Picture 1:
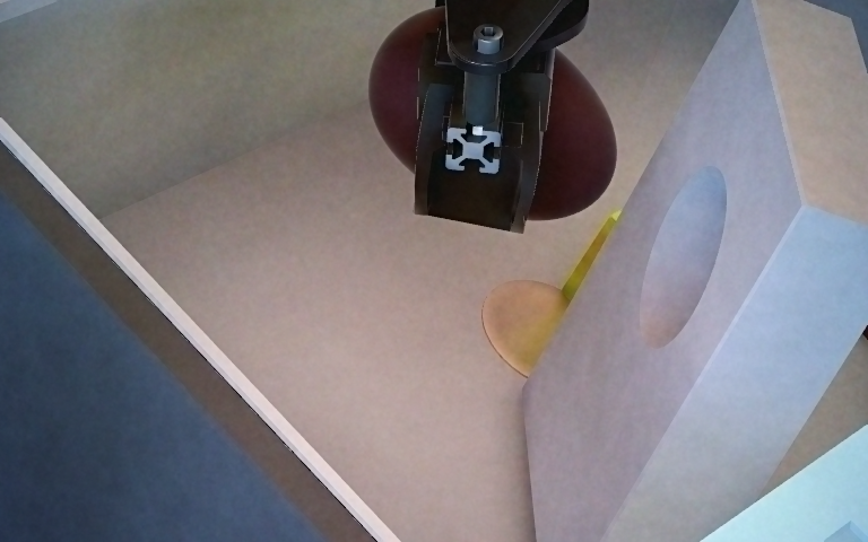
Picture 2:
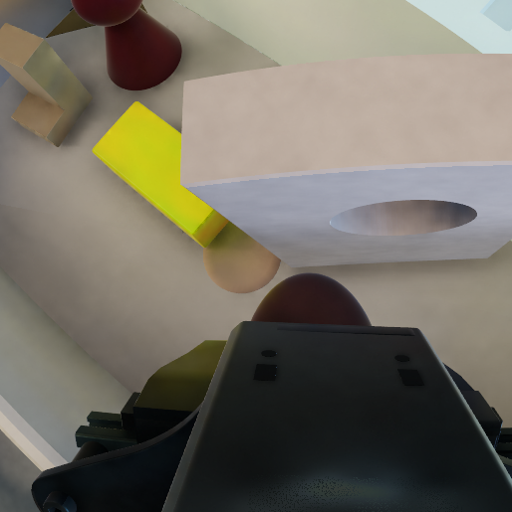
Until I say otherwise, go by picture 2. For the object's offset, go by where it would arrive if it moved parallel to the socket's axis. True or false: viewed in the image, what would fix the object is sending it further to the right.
True

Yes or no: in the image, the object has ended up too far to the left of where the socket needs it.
Yes

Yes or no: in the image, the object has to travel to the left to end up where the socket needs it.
No

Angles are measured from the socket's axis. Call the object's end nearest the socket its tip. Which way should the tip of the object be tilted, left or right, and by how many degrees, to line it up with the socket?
Right, 2 degrees

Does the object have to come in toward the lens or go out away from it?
in

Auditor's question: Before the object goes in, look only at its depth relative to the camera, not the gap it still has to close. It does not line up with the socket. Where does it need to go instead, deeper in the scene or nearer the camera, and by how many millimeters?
Nearer the camera, 7.0 mm

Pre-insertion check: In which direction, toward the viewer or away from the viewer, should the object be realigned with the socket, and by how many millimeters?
Toward the viewer, 7.0 mm

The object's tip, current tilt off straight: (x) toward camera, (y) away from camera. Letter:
y

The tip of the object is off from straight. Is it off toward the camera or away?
away
